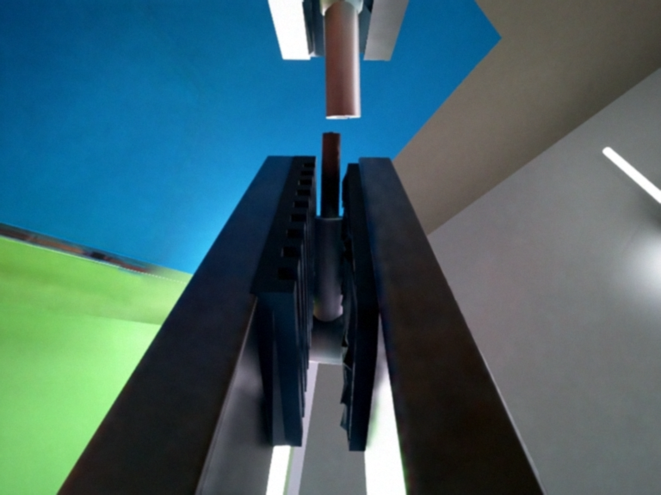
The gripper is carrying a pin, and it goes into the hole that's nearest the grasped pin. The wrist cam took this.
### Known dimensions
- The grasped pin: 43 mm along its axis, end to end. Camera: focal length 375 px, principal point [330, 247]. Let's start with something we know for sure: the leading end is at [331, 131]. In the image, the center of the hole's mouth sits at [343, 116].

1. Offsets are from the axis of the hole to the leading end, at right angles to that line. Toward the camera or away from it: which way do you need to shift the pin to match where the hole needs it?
Away
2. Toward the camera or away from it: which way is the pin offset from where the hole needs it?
Toward
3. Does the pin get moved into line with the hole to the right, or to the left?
right
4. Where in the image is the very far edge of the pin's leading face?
[331, 132]
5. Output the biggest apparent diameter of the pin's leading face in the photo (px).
19
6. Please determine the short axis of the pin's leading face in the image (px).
2
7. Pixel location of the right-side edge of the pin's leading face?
[341, 131]
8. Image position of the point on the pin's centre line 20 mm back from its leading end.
[329, 245]
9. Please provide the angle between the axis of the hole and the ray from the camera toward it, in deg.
84
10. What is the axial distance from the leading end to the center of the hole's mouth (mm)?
3.2
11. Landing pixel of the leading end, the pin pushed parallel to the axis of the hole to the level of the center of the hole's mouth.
[331, 112]
